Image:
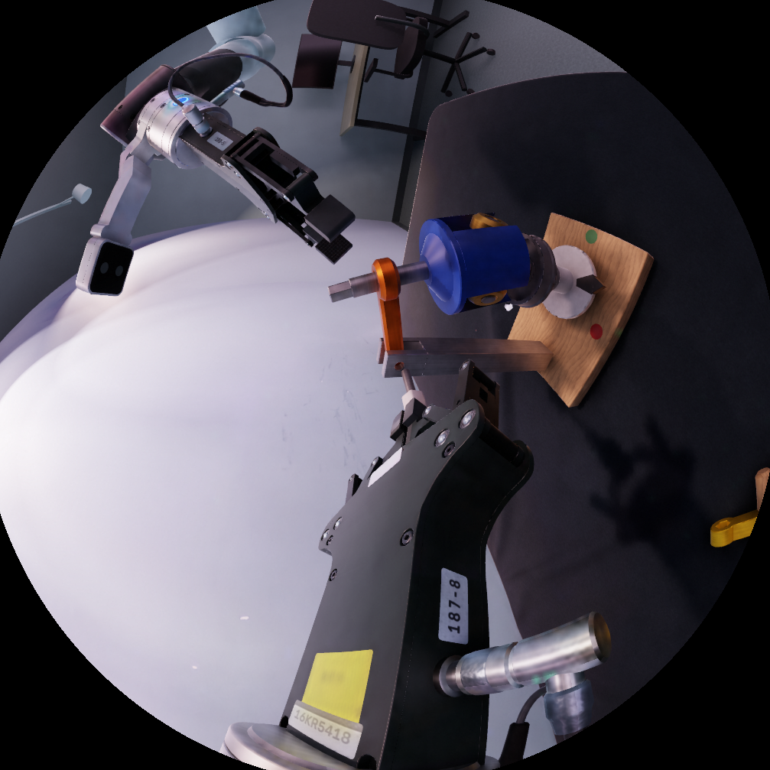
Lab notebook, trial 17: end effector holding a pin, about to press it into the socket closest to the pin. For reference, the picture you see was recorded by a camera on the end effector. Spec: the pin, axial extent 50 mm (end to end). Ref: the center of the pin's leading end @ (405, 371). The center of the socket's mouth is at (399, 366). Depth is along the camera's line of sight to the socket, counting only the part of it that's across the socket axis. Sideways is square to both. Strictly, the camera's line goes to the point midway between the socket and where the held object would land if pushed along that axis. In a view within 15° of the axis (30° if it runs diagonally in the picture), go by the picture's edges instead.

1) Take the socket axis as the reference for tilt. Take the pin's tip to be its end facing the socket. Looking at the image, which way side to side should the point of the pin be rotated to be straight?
Left
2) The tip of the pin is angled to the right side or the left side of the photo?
It is angled to the right side.
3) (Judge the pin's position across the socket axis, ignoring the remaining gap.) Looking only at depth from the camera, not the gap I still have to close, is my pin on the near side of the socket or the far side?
It's on the far side.
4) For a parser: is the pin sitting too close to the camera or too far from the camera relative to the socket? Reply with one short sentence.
It is too far from the camera.
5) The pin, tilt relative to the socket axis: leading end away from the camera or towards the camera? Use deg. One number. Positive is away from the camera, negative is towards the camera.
8.2
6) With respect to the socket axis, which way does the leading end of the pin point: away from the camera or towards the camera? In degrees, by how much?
8.2° away
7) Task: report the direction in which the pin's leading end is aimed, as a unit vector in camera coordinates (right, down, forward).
[-0.09, -0.60, 0.79]
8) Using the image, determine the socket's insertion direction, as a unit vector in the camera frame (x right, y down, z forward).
[-0.23, -0.66, 0.72]
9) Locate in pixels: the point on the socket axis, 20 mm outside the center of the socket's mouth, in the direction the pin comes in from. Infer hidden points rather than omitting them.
(408, 385)
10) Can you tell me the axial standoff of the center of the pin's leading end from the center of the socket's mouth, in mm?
4.2
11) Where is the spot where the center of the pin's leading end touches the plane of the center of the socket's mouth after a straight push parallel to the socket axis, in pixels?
(403, 367)
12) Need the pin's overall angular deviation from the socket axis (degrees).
10.0
